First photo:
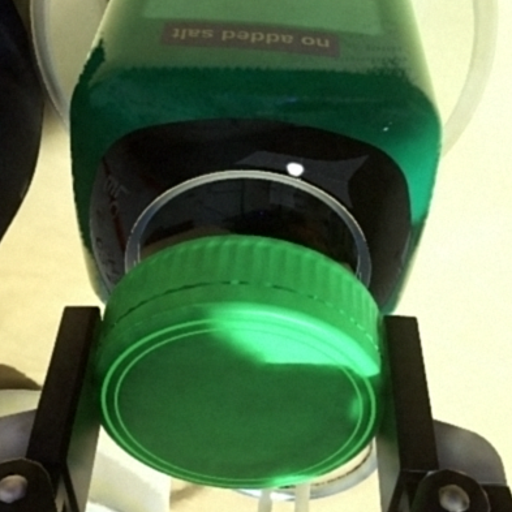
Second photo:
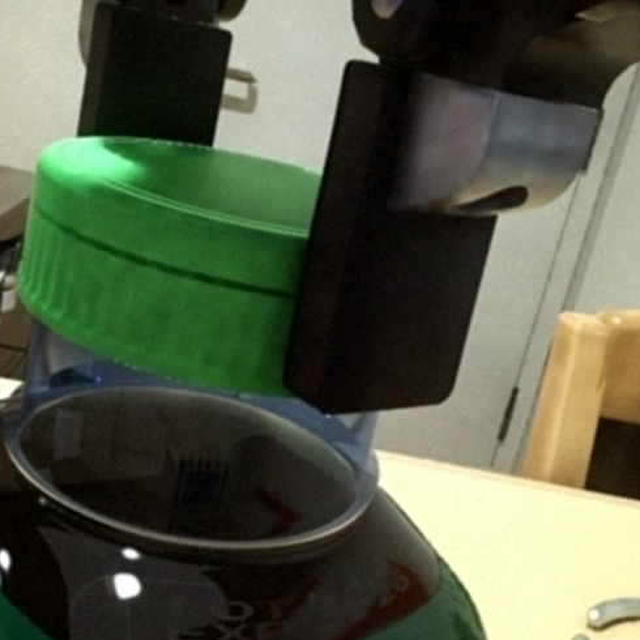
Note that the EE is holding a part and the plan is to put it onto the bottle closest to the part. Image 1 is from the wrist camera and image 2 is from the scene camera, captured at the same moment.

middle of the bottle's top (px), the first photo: [247, 277]
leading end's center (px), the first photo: [243, 340]
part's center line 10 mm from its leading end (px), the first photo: [240, 377]
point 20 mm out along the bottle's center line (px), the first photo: [243, 342]
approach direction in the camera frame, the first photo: [0.02, -0.69, 0.73]
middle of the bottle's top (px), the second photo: [198, 426]
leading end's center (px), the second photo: [228, 310]
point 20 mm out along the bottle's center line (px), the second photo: [223, 301]
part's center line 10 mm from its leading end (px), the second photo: [241, 244]
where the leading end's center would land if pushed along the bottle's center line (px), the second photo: [204, 425]
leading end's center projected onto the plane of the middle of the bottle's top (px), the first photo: [247, 280]
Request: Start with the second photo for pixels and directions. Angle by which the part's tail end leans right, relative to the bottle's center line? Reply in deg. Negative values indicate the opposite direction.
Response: 0
